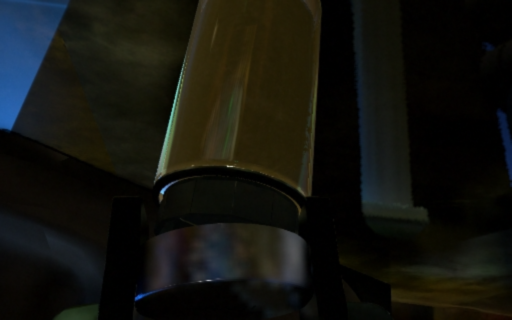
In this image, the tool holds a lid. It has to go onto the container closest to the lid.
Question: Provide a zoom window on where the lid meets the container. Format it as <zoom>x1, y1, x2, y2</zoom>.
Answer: <zoom>50, 10, 360, 320</zoom>
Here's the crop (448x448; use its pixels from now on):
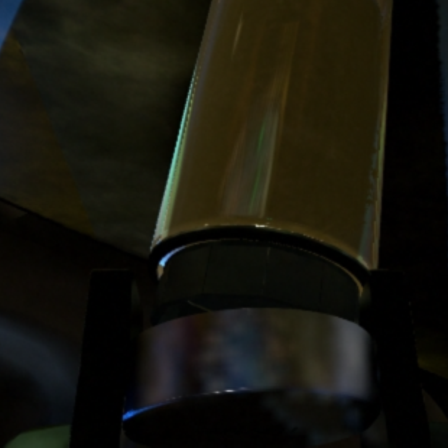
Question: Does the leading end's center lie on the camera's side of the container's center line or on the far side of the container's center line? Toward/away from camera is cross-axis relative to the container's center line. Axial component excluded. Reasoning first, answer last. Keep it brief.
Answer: Leading end at (249, 355), container at (253, 337)
Gap along the axis ≈ 4.1 mm
Pushed straight on, it lands at (253, 333)
Its miss has a component of 3.8 px towards the camera
Scale that way ≈ 1.97 px/mm
Offset = 3.8 / 1.97 = 1.9 mm
So: camera's side
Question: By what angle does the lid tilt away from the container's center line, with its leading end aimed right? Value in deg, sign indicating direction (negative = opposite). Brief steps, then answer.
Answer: Leading end at (249, 355)
10 mm back along its center line: (251, 412)
If it were straight, that would be at (241, 412)
The difference has a component of 10.4 px right
At about 5.96 px/mm, that's 10.4 / 5.96 = 1.7 mm
Its back end leans asin(1.7 / 10) = 10° that way, so its leading end points left
So: -10
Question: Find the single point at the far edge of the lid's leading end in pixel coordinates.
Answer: (244, 390)
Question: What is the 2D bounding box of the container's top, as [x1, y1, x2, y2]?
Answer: [151, 293, 356, 371]
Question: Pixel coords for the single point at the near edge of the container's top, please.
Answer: (260, 295)
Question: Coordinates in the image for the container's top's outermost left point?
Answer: (150, 322)
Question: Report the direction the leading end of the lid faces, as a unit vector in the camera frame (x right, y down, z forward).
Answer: [-0.06, -0.87, 0.50]
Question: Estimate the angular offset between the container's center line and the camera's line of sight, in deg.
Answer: 70°
